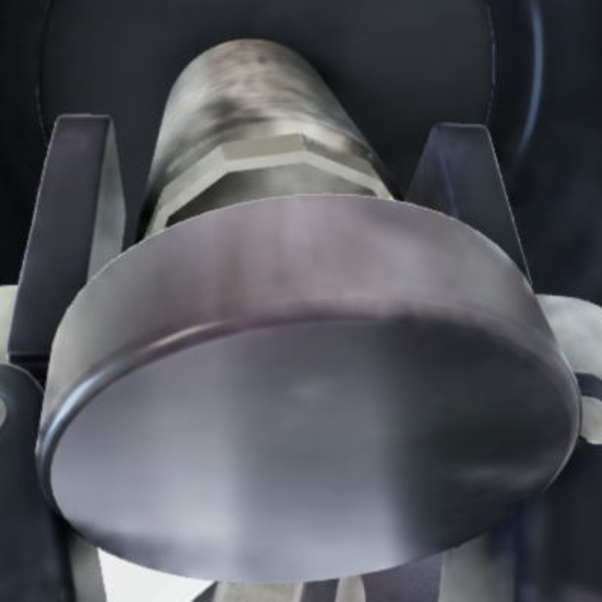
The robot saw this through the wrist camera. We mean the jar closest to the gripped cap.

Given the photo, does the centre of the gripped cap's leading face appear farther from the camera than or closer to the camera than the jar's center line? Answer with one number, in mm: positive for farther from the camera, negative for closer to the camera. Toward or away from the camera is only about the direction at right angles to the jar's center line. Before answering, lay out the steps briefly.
Leading end at (293, 379), jar at (280, 292)
Gap along the axis ≈ 27.2 mm
Pushed straight on, it lands at (271, 255)
Its miss has a component of 37.9 px closer to the camera
Scale that way ≈ 6.78 px/mm
Offset = 37.9 / 6.78 = 5.6 mm
Answer: -5.6
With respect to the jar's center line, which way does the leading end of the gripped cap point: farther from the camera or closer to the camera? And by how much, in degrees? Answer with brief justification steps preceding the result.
If it were straight, the gripped cap would be seen about 36° from end-on
It's seen about 54° from end-on
Its back end leans 54 - 36 = 18° farther from the camera, so its leading end points closer to the camera
Answer: 18° closer
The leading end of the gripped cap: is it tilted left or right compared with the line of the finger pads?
Left
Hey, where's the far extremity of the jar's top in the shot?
(300, 406)
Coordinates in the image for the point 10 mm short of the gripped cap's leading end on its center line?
(306, 474)
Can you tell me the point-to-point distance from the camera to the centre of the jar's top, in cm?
9.2 cm
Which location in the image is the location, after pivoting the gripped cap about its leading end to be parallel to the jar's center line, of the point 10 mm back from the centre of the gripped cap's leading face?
(306, 451)
